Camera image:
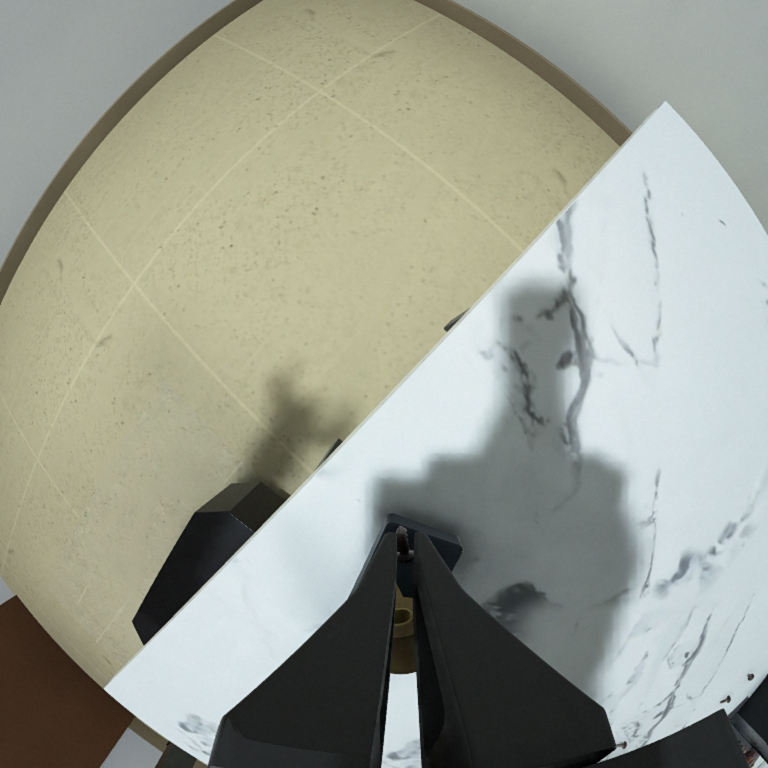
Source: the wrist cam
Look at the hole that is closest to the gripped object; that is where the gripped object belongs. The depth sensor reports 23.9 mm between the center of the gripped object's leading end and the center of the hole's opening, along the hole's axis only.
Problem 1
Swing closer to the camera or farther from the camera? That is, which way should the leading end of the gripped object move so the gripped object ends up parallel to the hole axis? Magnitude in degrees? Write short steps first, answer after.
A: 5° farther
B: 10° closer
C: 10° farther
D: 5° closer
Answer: Leading end at (405, 561)
10 mm back along its center line: (401, 530)
If it were straight, that would be at (401, 531)
The difference has a component of 1.4 px farther from the camera
At about 1.49 px/mm, that's 1.4 / 1.49 = 0.9 mm
Its tail end leans asin(0.9 / 10) = 5° that way, so its leading end points closer to the camera
Answer: A
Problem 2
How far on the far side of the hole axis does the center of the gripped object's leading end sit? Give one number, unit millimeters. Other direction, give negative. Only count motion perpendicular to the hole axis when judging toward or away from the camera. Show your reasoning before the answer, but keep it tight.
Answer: Leading end at (405, 561), hole at (398, 616)
Gap along the axis ≈ 23.9 mm
Pushed straight in, it lands at (413, 621)
Its miss has a component of 7.7 px closer to the camera
Scale that way ≈ 1.84 px/mm
Offset = 7.7 / 1.84 = 4.2 mm
Answer: -4.2
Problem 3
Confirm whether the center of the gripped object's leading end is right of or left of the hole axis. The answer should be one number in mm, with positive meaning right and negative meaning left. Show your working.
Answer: Leading end at (405, 561), hole at (398, 616)
Gap along the axis ≈ 23.9 mm
Pushed straight in, it lands at (413, 621)
Its miss has a component of 14.4 px right
Scale that way ≈ 3.12 px/mm
Offset = 14.4 / 3.12 = 4.6 mm
Answer: +4.6
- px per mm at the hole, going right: 3.1
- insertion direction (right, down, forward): [0.13, 0.99, 0.06]
